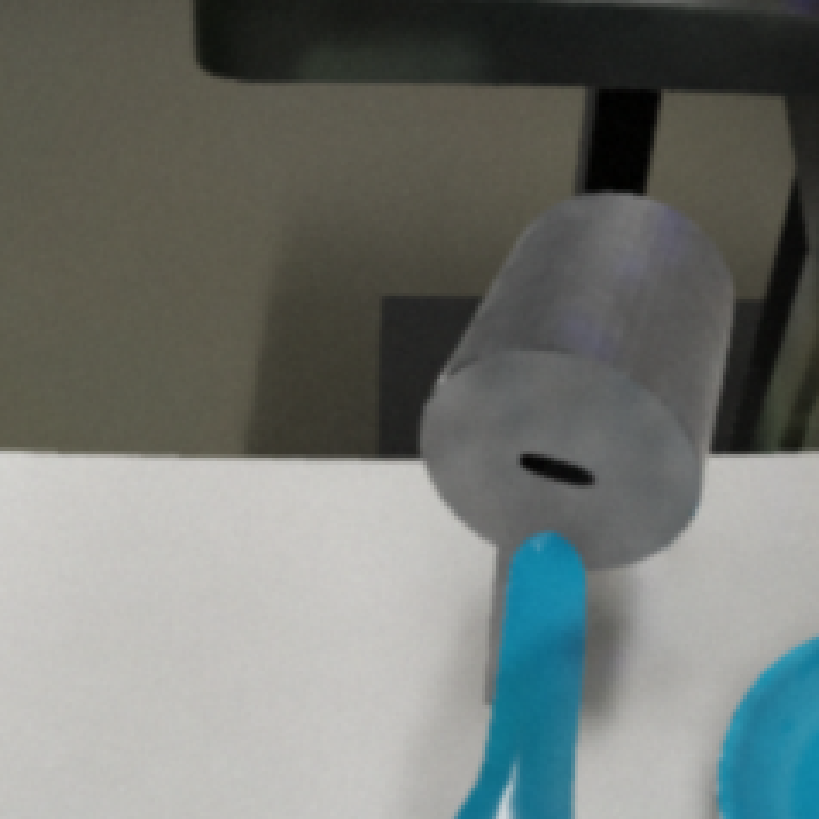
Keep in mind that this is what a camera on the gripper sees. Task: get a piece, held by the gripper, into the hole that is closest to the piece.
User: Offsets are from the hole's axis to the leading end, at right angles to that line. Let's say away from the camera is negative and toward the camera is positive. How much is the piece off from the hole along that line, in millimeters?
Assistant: -3.6 mm

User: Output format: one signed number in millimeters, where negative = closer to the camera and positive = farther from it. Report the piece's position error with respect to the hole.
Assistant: 3.6

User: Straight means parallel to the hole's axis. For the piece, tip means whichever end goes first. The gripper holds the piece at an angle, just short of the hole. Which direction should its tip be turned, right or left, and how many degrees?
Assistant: Right, 9 degrees

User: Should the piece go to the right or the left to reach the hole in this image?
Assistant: The left
